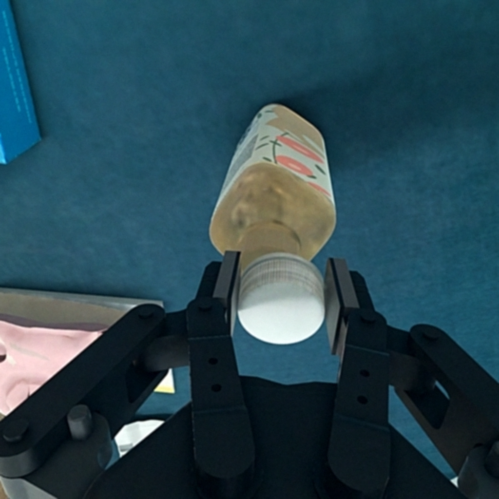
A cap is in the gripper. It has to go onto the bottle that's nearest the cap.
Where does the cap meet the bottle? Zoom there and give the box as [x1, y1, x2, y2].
[180, 160, 360, 340]
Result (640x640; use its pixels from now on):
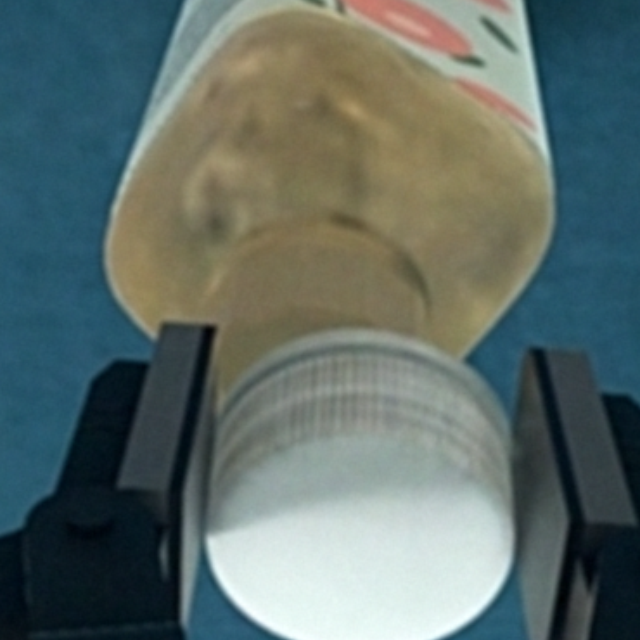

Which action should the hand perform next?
Shift the cap 7.1 mm left and 3.1 mm to the near side. Then push it straight on.
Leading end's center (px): (360, 448)
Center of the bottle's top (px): (307, 411)
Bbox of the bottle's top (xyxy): [184, 306, 432, 508]
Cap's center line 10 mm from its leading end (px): (359, 501)
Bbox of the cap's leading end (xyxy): [211, 327, 510, 557]
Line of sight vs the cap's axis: 40 degrees
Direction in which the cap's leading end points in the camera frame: [0.07, -0.57, 0.82]
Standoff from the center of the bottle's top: 2.9 mm
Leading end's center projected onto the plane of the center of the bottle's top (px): (360, 434)
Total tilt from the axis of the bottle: 2 degrees
